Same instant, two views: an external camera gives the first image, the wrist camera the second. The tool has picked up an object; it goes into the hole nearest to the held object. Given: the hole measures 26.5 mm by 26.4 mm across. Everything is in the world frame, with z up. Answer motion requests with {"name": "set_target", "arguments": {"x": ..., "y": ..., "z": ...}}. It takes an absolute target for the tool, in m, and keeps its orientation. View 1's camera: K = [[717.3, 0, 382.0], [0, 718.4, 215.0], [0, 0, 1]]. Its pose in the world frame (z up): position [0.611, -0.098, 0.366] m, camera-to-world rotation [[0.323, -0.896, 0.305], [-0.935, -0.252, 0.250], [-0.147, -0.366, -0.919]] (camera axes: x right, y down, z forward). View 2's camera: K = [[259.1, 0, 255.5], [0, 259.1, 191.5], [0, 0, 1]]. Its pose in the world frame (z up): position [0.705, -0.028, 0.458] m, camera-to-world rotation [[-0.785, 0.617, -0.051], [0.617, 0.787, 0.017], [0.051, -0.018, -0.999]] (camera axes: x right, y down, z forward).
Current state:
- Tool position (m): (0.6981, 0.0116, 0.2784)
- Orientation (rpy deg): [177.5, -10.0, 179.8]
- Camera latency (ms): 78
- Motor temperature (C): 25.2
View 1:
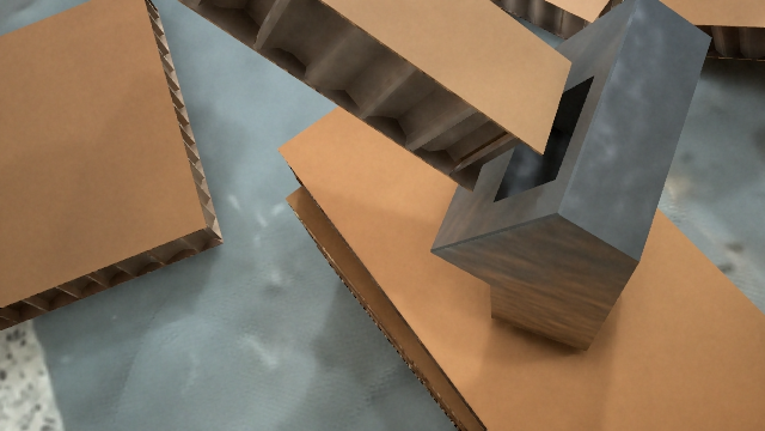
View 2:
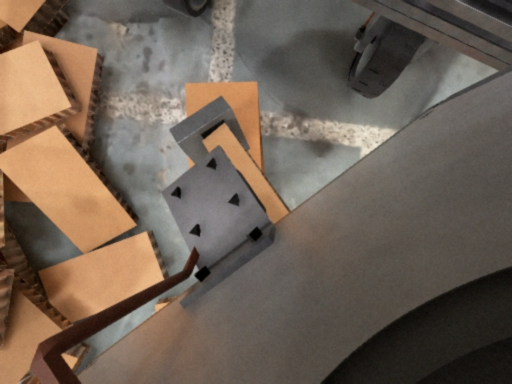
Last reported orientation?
[177.5, -10.0, 179.8]
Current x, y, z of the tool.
(0.6981, 0.0116, 0.2784)
